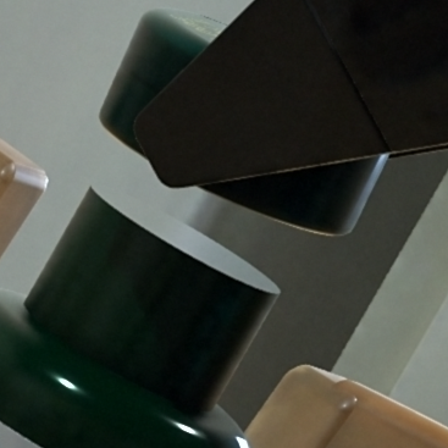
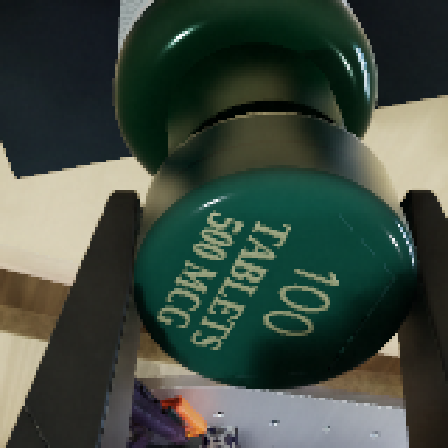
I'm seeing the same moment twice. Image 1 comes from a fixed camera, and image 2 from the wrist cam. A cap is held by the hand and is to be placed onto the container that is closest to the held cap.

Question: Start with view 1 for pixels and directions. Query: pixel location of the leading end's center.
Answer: (223, 175)

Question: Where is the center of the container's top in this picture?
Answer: (185, 238)

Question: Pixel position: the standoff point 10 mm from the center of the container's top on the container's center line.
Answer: (220, 177)

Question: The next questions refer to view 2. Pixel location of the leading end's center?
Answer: (270, 223)

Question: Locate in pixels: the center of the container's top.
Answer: (264, 181)

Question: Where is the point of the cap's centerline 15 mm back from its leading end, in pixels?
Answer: (276, 285)

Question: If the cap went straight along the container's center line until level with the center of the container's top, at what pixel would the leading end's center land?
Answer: (262, 182)

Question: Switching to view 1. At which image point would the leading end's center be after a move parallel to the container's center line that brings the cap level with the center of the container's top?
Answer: (187, 239)

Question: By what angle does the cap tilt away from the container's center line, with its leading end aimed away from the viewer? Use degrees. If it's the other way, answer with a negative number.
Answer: 3

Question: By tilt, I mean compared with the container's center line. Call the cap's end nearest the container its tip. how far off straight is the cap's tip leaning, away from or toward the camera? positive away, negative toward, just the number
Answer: +3°

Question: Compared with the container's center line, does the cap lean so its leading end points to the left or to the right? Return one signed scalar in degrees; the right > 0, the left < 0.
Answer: 5

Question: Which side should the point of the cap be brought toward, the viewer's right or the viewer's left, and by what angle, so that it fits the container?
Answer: The viewer's left, 5°

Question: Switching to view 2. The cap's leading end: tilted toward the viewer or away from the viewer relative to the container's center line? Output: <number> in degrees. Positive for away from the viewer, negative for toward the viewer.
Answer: 5

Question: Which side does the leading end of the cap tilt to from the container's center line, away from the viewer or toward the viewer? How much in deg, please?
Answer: away, 5°
